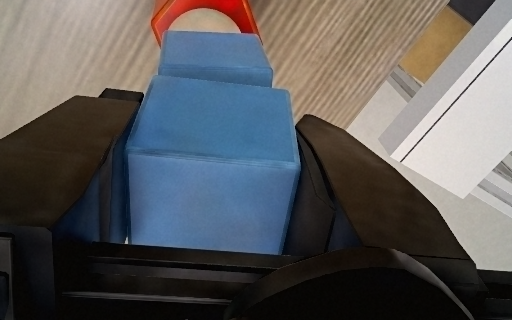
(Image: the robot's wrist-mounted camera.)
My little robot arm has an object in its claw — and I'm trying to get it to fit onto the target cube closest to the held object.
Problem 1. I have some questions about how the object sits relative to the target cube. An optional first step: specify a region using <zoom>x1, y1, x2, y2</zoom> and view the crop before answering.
<zoom>80, 0, 380, 300</zoom>
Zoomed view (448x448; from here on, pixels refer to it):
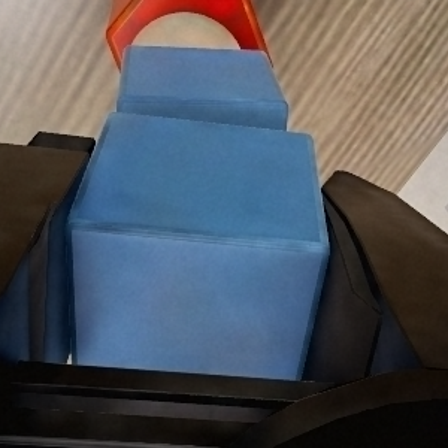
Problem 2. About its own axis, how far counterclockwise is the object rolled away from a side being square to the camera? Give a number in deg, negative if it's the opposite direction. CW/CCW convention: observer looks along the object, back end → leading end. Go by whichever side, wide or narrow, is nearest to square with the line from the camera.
0
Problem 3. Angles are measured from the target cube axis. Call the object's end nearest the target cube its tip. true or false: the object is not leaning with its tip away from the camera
true
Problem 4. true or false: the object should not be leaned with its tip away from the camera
false
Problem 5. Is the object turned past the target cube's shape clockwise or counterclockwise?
clockwise
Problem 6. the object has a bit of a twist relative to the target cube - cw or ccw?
cw
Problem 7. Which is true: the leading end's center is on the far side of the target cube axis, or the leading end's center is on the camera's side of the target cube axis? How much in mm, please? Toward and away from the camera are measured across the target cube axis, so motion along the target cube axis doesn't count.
Camera's side, 1.8 mm
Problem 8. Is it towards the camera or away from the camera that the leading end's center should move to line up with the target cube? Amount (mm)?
Away, 1.8 mm
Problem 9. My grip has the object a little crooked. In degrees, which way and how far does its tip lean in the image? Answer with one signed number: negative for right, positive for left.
-7°
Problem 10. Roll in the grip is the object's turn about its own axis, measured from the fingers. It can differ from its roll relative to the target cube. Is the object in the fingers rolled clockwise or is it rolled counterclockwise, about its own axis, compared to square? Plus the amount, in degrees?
Counterclockwise, 1 degree
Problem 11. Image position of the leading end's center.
[203, 208]
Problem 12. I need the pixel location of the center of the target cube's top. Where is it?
[201, 180]
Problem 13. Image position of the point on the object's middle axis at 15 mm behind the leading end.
[197, 266]
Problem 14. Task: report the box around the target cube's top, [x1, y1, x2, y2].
[114, 96, 291, 253]
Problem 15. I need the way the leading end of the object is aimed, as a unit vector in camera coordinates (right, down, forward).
[-0.01, -0.57, 0.82]
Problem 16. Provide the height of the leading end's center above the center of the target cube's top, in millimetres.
13.2 mm
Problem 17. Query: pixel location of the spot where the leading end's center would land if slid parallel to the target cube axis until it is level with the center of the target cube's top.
[199, 171]
